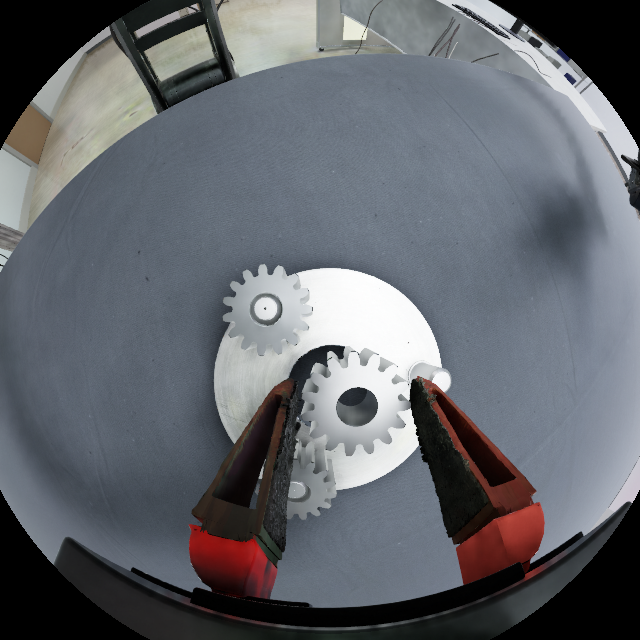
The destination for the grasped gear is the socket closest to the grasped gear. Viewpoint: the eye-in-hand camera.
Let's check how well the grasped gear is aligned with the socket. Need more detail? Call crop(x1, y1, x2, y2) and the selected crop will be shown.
crop(260, 280, 460, 480)
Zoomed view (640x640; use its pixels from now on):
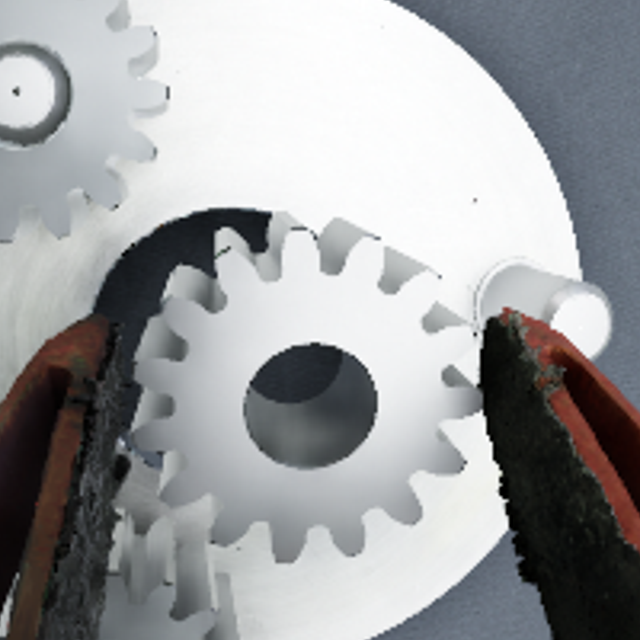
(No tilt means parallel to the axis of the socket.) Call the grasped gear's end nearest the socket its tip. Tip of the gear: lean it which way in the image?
Left
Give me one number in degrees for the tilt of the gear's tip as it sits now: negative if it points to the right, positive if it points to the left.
-4°
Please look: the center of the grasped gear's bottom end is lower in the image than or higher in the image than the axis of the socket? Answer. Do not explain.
higher
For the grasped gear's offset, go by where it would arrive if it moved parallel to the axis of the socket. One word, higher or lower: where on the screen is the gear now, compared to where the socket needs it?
higher
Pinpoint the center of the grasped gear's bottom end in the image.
(291, 354)
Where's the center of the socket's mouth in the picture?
(230, 352)
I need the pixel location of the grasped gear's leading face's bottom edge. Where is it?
(287, 486)
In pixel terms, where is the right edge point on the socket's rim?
(372, 347)
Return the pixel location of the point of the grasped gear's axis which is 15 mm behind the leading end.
(302, 383)
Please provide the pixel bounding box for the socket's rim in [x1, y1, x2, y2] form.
[86, 209, 371, 484]
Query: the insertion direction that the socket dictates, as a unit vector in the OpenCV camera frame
[-0.04, 0.05, 1.00]
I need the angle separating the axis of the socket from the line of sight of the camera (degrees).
14
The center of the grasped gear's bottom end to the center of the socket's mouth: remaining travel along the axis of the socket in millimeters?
Unclear from nearly end-on: roughly 21 to 36 mm. A side view would help.
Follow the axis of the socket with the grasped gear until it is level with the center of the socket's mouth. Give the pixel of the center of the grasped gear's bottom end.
(270, 323)
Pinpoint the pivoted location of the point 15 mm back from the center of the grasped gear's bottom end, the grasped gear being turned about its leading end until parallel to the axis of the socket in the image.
(309, 381)
